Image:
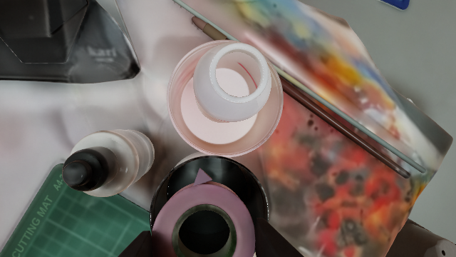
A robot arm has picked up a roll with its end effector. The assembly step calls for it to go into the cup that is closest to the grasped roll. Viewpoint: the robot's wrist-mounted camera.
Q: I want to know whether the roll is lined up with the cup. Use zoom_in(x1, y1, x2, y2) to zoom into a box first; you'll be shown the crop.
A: zoom_in(60, 37, 280, 257)
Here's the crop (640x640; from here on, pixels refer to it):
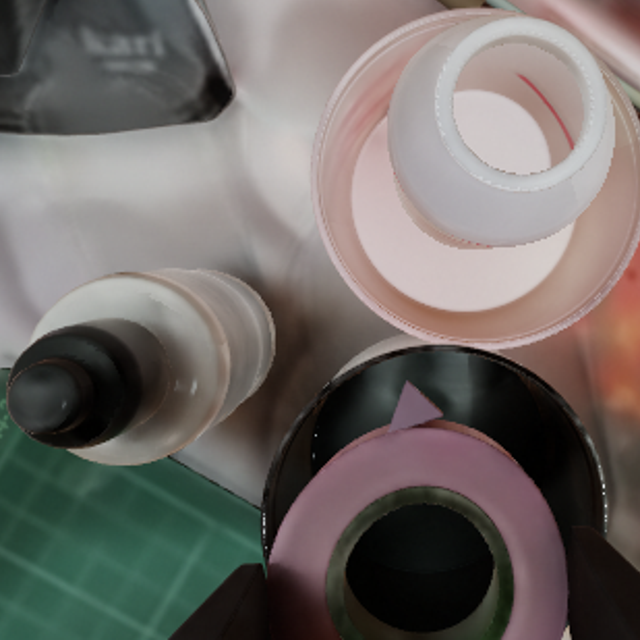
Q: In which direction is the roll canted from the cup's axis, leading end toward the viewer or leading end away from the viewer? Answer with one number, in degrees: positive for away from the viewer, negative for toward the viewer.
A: 10
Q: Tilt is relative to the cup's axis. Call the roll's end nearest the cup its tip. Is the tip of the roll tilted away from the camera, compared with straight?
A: Yes
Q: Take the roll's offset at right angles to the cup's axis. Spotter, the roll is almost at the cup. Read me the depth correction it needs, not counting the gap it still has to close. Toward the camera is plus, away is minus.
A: -1.7 mm
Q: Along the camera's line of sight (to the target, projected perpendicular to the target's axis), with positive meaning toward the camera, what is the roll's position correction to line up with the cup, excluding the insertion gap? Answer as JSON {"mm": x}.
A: {"mm": -1.7}
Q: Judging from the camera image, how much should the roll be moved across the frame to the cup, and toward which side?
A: 3.7 mm toward the right
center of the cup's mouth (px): (438, 519)
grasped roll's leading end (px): (419, 554)
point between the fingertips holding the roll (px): (419, 580)
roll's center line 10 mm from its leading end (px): (419, 567)
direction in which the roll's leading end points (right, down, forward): [-0.07, 0.16, 0.98]
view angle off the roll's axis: 11°
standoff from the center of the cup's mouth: 2.12 cm
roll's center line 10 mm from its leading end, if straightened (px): (421, 578)
